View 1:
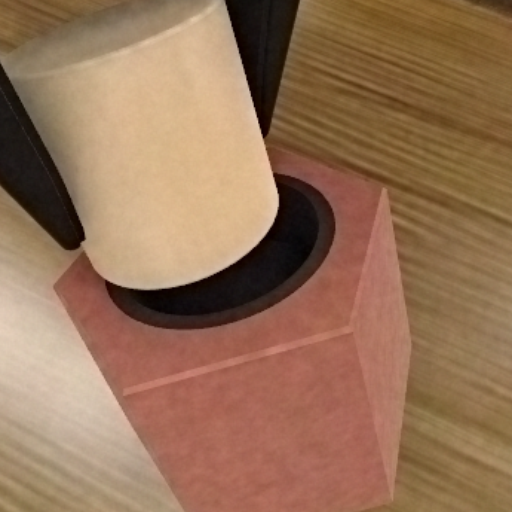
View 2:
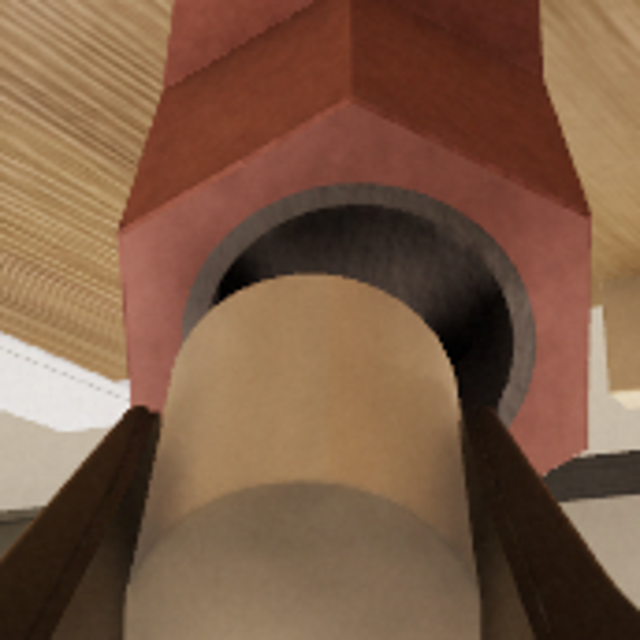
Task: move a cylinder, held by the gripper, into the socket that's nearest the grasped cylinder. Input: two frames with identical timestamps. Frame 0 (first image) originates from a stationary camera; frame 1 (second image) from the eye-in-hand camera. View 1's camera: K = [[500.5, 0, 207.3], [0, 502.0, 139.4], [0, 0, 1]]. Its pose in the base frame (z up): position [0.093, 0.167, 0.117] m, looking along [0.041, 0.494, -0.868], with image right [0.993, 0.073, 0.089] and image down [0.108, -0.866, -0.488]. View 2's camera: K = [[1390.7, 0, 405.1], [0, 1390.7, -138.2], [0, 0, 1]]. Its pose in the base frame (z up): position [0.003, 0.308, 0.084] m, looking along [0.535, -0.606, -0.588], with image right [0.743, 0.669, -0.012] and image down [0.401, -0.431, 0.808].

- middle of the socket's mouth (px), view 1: (215, 236)
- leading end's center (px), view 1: (183, 219)
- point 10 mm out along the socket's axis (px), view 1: (197, 185)
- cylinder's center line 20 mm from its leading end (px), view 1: (136, 101)
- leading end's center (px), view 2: (314, 401)
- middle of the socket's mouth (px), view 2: (359, 347)
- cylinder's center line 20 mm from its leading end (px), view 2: (307, 544)
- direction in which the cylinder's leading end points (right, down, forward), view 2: [-0.03, -0.25, 0.97]
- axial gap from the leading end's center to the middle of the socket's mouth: 7 mm
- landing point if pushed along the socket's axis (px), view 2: (315, 360)
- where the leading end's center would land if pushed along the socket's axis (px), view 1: (197, 255)
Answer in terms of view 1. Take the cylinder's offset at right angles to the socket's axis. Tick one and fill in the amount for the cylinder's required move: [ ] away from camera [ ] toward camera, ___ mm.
Away from camera, 3 mm
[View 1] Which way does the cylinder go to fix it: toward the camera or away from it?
Away from the camera, 3 mm.
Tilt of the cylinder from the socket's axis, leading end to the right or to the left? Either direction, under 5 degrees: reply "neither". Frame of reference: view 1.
neither
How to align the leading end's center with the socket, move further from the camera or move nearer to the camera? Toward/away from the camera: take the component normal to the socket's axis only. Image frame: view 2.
nearer
